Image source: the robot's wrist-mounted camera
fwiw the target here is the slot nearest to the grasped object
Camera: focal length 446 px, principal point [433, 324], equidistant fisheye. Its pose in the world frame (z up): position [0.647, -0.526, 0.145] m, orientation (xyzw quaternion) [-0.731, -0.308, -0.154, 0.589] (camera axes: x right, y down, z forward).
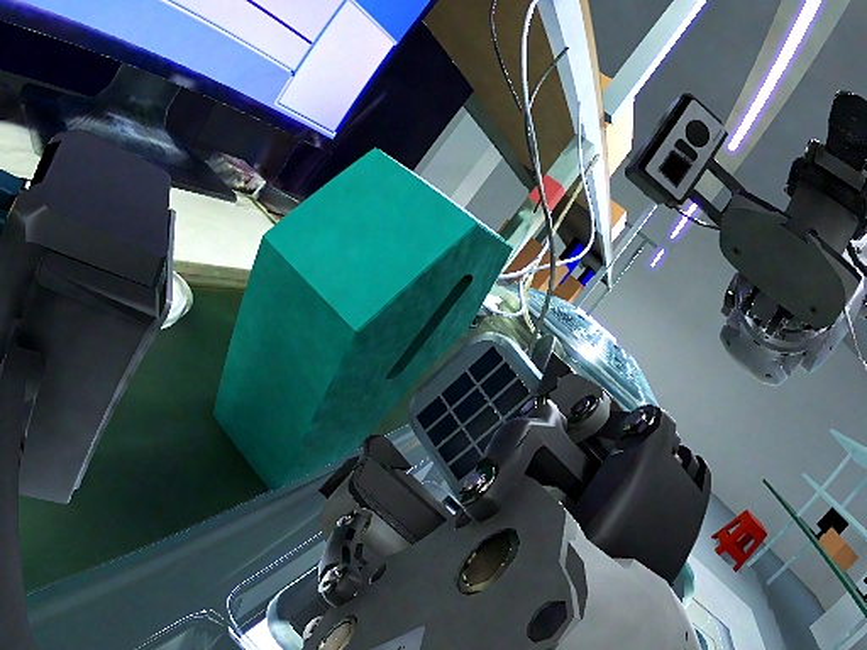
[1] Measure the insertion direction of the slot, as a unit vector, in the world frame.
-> [-0.99, 0.16, 0.00]

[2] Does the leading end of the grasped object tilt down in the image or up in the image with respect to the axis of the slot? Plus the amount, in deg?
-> up, 10°

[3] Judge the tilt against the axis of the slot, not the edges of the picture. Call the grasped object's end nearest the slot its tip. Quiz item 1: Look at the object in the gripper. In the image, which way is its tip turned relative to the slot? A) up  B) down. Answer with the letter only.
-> A

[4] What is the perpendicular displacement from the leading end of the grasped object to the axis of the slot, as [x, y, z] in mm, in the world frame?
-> [-0.4, -2.4, 6.7]

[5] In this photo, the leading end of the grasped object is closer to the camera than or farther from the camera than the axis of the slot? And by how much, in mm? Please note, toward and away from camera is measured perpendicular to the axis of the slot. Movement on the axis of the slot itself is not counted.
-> Unclear from this view: somewhere between 1.0 mm farther and 11.0 mm farther. I'd look again from closer, or from another side.

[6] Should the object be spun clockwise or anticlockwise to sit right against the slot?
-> anticlockwise

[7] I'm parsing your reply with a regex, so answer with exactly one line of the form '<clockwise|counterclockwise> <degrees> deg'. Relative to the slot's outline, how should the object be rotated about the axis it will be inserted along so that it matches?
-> counterclockwise 3 deg

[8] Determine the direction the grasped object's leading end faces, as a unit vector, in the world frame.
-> [-0.91, 0.40, 0.11]

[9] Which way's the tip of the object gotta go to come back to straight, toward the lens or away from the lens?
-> Toward

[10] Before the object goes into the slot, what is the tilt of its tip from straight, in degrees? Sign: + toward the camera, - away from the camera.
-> -12°

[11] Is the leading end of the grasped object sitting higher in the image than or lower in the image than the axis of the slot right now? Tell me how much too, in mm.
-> lower, 5.7 mm

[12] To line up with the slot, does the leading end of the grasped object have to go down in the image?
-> no

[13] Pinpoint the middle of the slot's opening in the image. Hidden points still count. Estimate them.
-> [428, 329]

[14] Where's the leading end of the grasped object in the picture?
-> [447, 365]

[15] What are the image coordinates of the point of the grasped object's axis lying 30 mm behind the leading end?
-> [490, 425]

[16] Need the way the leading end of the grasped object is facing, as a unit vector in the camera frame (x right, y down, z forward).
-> [-0.52, -0.71, 0.48]

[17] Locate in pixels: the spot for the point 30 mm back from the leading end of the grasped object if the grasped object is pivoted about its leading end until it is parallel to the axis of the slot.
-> [503, 416]

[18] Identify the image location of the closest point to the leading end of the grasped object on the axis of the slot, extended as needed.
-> [455, 353]

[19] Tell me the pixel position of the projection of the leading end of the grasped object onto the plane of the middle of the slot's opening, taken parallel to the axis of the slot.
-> [421, 341]
